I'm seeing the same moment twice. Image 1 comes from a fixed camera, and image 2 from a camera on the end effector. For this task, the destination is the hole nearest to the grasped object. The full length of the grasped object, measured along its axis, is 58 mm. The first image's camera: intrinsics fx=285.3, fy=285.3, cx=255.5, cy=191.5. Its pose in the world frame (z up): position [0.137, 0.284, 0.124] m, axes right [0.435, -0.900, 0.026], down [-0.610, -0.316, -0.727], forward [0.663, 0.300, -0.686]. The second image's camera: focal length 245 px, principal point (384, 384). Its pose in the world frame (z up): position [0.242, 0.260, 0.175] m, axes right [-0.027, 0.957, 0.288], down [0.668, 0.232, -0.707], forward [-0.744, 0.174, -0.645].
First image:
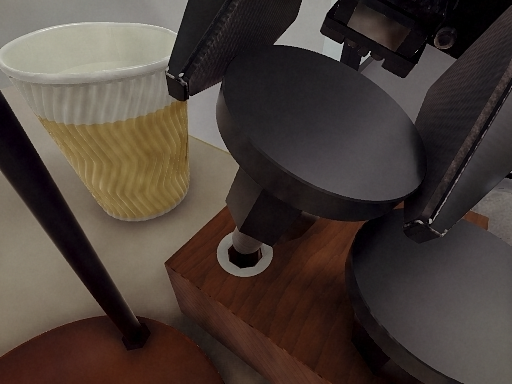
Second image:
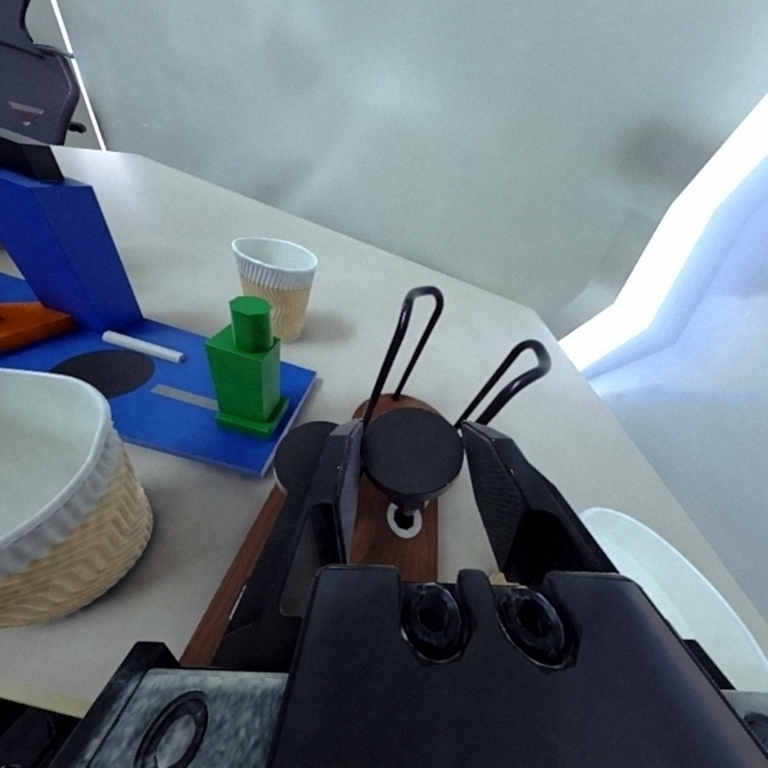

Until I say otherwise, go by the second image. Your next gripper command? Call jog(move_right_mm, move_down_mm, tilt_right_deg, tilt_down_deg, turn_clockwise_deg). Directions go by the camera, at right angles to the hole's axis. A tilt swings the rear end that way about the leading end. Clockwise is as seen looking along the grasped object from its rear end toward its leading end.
jog(0.3, 1.8, 19, 2, 0)
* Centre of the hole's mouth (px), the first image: (244, 251)
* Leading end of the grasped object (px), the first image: (243, 244)
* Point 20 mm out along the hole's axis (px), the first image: (244, 213)
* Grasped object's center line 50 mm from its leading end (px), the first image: (311, 139)
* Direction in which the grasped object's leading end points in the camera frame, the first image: [-0.31, 0.56, 0.77]
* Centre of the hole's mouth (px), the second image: (404, 517)
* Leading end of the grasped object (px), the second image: (408, 508)
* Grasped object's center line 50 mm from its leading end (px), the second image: (410, 455)
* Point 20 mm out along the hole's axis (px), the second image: (418, 502)
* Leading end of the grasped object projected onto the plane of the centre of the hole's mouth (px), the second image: (403, 513)
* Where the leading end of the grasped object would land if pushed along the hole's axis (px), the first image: (243, 255)
